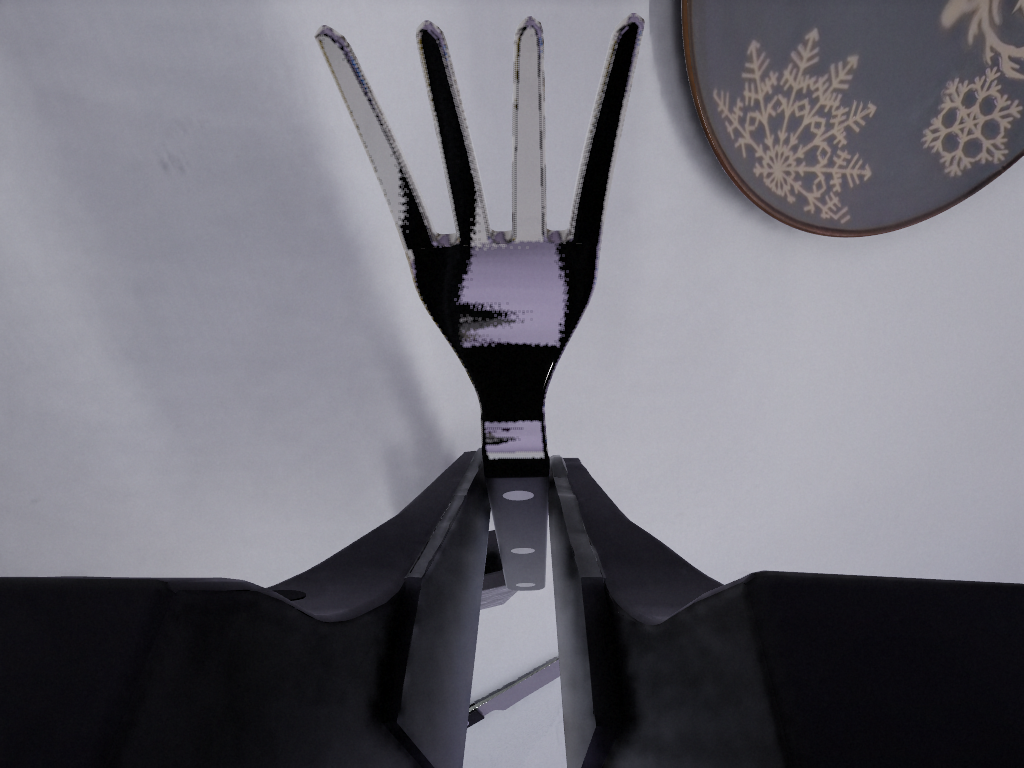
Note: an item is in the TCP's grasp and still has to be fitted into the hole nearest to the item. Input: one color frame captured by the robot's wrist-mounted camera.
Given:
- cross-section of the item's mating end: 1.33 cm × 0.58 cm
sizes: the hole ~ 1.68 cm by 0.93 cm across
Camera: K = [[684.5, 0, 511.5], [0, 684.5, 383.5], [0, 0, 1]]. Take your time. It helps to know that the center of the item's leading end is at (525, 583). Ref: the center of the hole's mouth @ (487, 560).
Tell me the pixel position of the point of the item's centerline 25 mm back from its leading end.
(524, 567)
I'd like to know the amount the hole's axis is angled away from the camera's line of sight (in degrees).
15
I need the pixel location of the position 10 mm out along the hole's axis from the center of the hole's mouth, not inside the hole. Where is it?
(491, 553)
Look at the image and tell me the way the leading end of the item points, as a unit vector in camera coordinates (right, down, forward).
[0.03, 0.46, 0.89]
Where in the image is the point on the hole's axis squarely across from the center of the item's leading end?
(493, 551)
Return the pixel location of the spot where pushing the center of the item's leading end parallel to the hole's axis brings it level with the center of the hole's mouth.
(518, 590)
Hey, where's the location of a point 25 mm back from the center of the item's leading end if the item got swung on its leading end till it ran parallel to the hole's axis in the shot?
(542, 568)
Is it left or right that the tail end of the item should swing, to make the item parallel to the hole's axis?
Right
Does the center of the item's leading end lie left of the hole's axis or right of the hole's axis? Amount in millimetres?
11 mm right
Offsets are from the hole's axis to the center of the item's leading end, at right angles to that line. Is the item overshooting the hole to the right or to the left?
right
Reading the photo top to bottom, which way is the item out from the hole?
Toward the bottom
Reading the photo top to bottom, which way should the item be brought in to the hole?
Toward the top
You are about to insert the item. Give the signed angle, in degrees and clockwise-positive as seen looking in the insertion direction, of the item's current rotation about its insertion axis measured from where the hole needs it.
+14°
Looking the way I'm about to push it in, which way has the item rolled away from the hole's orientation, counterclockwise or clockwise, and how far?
Clockwise, 14°.
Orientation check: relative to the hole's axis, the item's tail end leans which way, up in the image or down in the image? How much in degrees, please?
0°
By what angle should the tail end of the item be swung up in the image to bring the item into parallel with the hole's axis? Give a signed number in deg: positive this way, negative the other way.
0
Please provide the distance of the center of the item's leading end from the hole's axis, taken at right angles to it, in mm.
15
